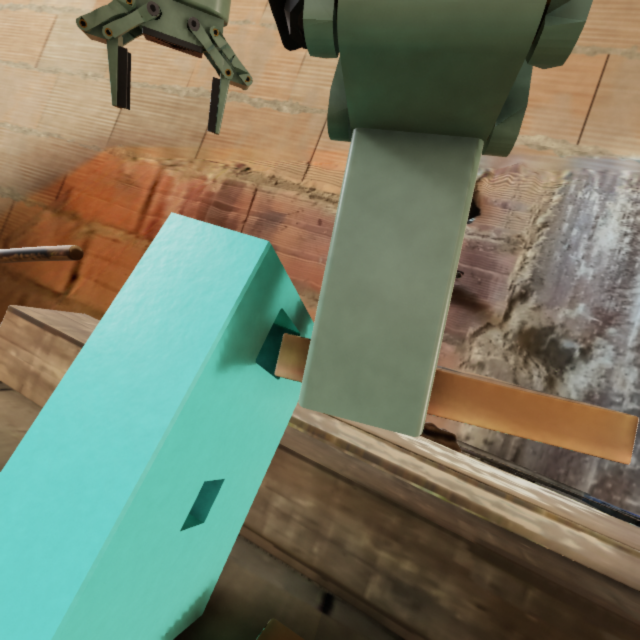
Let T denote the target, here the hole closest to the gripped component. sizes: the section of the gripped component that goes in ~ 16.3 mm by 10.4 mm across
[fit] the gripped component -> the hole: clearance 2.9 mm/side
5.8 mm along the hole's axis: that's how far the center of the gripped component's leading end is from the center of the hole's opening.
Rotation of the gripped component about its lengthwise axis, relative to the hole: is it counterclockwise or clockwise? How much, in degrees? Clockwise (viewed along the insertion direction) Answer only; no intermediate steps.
counterclockwise, 15.1°
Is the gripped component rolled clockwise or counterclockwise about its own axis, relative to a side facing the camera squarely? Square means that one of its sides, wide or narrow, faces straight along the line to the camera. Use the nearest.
counterclockwise
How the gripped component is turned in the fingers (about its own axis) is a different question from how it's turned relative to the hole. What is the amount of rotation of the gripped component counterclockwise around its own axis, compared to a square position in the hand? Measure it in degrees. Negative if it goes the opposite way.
0.7
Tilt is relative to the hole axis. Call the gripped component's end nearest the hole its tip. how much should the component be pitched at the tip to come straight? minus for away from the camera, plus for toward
-4.8°
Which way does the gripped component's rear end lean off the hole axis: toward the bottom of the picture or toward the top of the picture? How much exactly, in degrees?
up, 8.0°
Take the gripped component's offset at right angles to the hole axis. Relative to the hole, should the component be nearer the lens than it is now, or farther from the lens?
Farther
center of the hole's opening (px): (280, 346)
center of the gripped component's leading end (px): (284, 353)
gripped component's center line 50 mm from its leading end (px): (495, 404)
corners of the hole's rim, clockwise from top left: (281, 306), (300, 334), (278, 380), (253, 362)
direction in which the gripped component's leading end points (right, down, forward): [-0.96, -0.21, 0.20]
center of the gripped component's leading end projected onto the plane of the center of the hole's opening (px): (265, 345)
